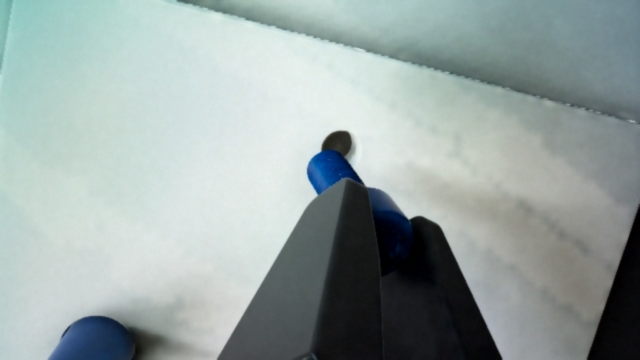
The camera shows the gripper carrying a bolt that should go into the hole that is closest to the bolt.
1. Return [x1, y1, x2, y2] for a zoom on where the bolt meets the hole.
[240, 80, 410, 250]
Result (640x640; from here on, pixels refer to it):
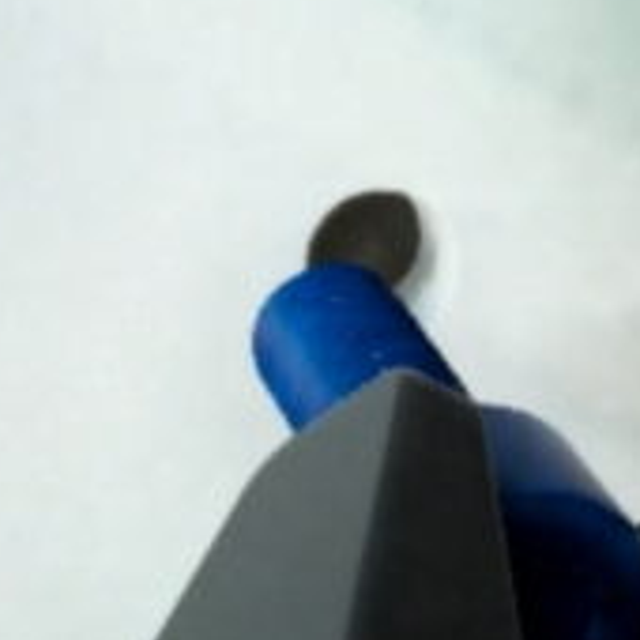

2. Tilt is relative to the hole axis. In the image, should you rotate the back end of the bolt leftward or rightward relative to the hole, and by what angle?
Leftward, 10°

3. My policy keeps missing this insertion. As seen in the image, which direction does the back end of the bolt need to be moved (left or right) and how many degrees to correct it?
Left, 10 degrees

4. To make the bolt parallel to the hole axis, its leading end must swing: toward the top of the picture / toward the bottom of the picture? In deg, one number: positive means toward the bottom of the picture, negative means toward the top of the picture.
16

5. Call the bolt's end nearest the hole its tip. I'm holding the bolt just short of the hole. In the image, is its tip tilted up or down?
Up

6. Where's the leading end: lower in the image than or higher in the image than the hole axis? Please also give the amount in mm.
lower, 0.4 mm

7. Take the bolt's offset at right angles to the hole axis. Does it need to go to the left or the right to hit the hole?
right

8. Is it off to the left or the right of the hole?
left

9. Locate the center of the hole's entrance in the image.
[382, 265]

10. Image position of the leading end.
[323, 329]

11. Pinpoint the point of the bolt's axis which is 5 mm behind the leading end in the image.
[351, 372]

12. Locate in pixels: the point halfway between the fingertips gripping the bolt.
[466, 489]

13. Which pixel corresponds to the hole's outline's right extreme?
[456, 264]

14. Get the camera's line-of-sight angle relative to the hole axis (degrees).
11°

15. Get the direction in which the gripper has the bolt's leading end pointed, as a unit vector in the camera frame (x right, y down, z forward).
[-0.27, -0.44, 0.86]

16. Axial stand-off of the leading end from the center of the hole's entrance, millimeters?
Unclear when looking along the axis: roughly 13 to 28 mm. A side view would help.

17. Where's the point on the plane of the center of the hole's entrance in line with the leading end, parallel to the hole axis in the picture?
[285, 273]

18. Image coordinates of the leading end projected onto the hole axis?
[436, 319]

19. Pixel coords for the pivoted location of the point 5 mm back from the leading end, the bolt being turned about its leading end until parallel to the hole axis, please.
[334, 346]
